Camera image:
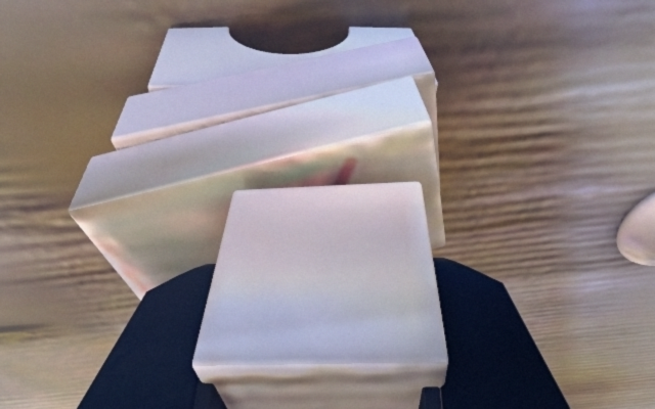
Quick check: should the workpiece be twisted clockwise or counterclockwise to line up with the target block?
counterclockwise
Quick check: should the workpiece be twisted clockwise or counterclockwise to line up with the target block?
counterclockwise
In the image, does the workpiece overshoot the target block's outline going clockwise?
Yes.
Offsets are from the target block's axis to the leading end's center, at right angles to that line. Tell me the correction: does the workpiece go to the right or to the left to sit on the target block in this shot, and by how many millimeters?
To the left, 10.4 millimeters
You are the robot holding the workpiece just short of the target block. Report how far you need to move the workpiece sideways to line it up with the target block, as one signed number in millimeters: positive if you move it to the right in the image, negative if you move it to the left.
-10.4 mm
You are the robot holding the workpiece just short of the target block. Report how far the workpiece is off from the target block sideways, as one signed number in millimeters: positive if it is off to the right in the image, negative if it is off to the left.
+10.4 mm
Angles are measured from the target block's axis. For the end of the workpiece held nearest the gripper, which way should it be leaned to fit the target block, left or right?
right
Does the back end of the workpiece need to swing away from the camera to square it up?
No
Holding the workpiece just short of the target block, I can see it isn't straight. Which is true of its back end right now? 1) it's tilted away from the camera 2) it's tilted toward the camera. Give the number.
1
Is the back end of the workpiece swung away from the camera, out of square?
Yes
